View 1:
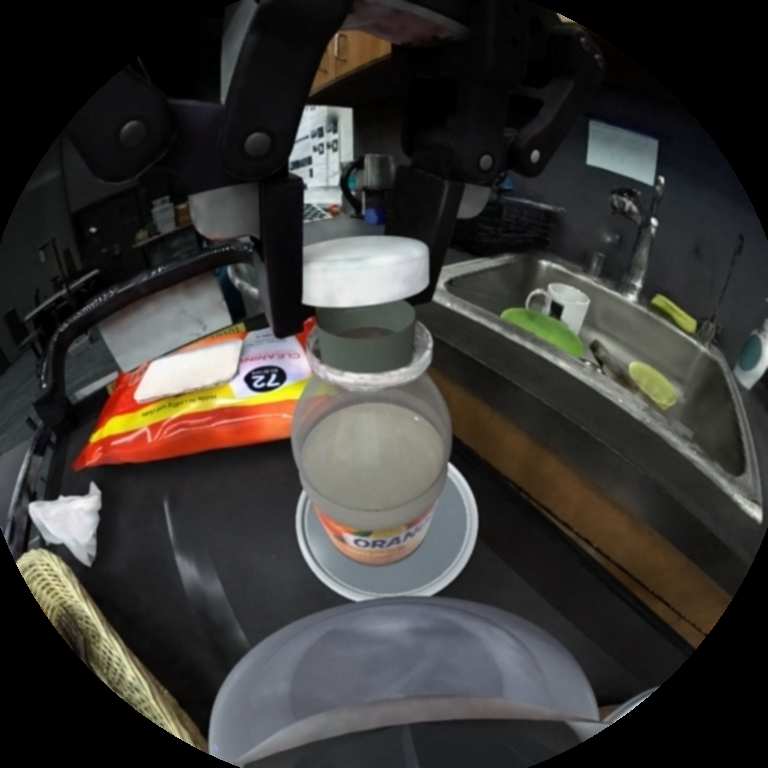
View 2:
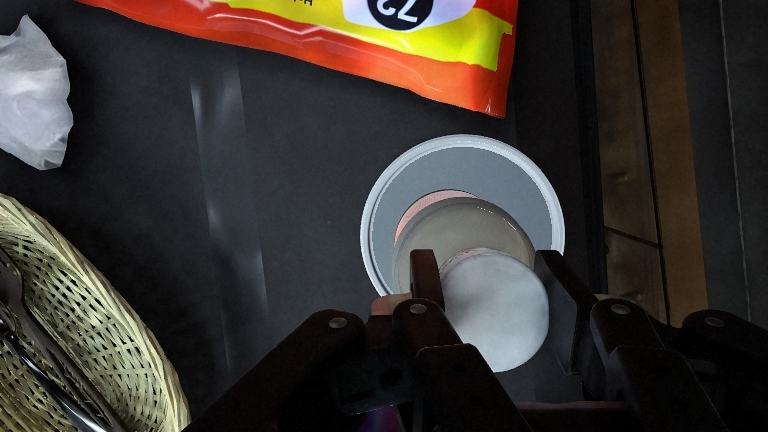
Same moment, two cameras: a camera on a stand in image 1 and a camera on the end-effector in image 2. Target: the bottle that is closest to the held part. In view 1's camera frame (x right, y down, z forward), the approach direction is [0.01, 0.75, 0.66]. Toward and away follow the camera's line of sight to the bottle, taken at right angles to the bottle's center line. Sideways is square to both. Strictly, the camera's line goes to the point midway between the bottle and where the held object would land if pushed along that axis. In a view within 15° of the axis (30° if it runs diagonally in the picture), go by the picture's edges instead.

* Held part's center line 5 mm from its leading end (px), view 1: (356, 262)
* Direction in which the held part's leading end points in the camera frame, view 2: [0.05, -0.03, 1.00]
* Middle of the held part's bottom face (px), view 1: (357, 281)
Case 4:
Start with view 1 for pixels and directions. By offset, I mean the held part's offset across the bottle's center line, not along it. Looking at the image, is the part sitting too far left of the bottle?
Yes
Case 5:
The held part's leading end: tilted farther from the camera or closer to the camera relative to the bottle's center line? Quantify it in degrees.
Closer, 3°
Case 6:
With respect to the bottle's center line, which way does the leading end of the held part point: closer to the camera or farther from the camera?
Closer
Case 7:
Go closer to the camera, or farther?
Closer.
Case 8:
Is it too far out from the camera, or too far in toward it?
Too far out from the camera, 1.4 mm.
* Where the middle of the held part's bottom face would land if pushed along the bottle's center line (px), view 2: (479, 294)
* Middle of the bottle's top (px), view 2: (483, 301)
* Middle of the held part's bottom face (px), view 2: (486, 307)
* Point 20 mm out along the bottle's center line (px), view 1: (366, 264)
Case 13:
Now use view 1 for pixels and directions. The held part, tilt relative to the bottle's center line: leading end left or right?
Right
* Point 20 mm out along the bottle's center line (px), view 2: (493, 319)
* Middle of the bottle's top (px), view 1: (368, 335)
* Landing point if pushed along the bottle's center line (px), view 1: (360, 332)
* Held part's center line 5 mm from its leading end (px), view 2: (488, 310)
